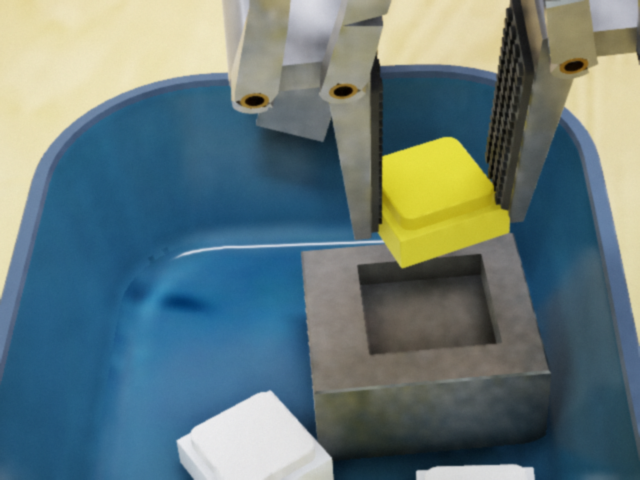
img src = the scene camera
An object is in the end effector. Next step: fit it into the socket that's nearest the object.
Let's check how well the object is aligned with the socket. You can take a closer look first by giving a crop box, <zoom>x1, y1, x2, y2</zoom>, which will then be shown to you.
<zoom>330, 120, 590, 380</zoom>
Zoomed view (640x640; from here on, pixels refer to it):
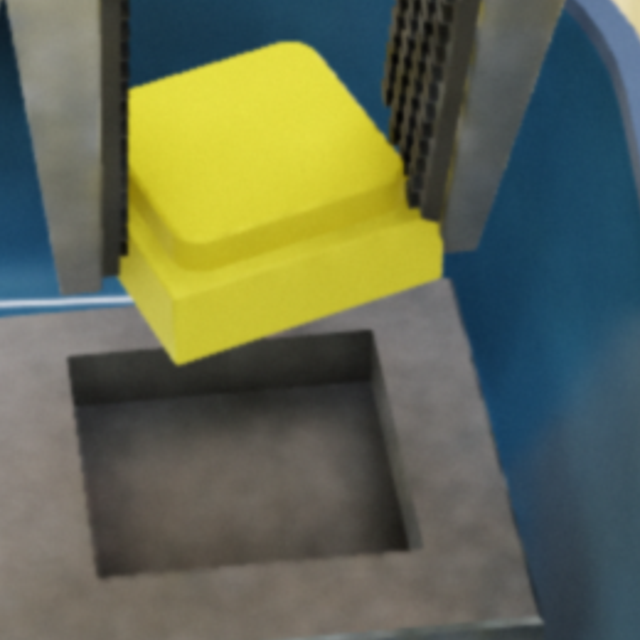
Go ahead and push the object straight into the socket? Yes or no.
No. Roll the object 18 degrees clockwise, as seen from its rear end. Then push it straight in.
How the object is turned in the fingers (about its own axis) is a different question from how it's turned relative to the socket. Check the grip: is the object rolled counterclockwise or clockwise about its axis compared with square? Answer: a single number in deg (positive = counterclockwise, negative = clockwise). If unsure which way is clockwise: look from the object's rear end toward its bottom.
+17
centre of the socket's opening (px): (239, 449)
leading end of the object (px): (247, 235)
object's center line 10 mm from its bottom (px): (246, 165)
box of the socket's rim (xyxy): [66, 329, 424, 578]
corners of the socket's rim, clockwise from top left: (66, 356), (372, 329), (424, 549), (96, 578)
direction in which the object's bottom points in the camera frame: [0.07, 0.74, 0.67]
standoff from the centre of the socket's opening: 31.2 mm
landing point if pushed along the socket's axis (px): (247, 440)
